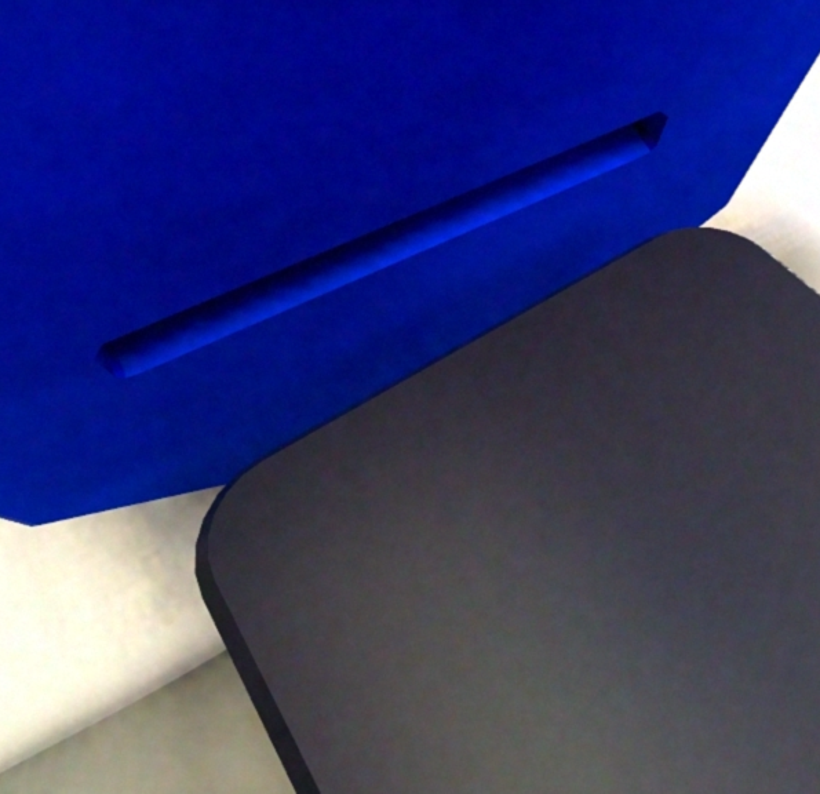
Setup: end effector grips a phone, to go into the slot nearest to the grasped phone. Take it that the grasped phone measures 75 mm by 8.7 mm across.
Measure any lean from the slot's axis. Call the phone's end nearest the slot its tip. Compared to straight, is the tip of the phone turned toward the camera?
No

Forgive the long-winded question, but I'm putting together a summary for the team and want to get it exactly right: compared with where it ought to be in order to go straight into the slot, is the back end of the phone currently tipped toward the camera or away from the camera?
Toward

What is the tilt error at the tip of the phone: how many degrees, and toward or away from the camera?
15° away from the camera

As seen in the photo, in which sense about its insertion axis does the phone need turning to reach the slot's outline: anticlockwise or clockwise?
anticlockwise

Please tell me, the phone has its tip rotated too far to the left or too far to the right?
Too far to the left.

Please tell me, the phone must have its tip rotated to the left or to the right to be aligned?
To the right.
